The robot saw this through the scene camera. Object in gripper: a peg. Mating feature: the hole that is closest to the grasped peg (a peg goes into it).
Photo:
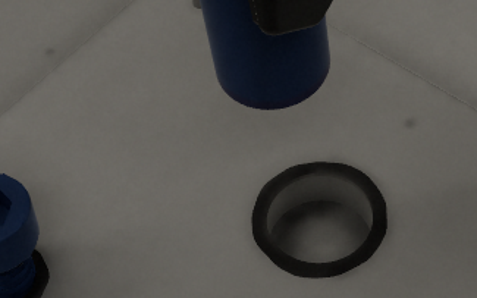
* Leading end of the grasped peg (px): [273, 64]
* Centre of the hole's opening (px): [319, 217]
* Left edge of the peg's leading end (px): [215, 69]
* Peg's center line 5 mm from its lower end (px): [269, 42]
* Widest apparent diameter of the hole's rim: 107 px
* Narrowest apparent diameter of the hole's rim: 90 px
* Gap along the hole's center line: 0.0399 m
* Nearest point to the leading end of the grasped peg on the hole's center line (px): [314, 60]
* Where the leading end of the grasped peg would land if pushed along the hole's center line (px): [284, 220]
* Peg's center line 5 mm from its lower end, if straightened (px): [271, 41]
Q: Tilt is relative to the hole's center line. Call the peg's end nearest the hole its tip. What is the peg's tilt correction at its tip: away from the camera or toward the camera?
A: The tip needs 2.5° toward the camera.
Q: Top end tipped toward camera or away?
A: toward
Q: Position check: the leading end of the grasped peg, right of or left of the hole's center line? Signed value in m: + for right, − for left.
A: -0.0057
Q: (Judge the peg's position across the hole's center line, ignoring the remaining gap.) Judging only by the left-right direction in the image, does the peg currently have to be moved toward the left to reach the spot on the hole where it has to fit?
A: No
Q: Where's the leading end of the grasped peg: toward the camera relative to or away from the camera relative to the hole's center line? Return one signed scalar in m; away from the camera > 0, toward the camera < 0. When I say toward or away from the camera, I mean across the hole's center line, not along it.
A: -0.0003
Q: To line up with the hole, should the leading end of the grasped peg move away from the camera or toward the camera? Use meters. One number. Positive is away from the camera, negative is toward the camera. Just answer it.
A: 0.0003
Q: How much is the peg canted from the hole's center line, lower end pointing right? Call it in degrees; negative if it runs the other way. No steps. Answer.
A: 3.1
